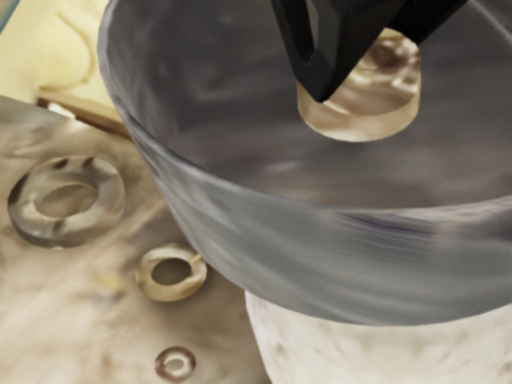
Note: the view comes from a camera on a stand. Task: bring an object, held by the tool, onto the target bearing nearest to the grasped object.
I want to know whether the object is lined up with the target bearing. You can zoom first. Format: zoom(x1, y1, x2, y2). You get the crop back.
zoom(240, 0, 460, 220)
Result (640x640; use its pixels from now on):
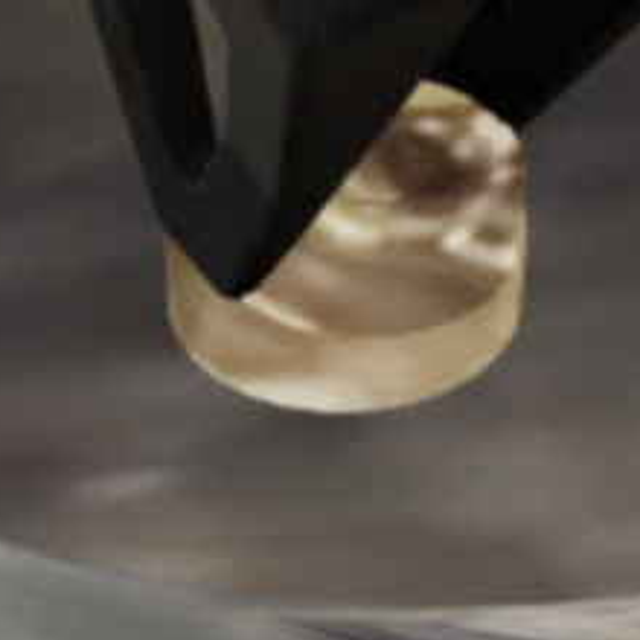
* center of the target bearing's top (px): (344, 225)
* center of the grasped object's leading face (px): (363, 238)
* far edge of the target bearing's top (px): (345, 121)
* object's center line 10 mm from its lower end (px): (366, 164)
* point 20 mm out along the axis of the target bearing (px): (344, 73)
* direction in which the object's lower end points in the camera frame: [0.06, 0.71, 0.70]
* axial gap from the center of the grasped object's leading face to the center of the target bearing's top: 0.5 mm
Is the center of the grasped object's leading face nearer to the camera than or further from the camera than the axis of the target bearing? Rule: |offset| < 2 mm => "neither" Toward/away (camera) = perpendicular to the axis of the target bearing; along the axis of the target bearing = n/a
nearer
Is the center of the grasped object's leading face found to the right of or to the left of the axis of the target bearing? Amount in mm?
right, 2.2 mm
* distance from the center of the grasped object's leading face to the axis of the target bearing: 3.7 mm
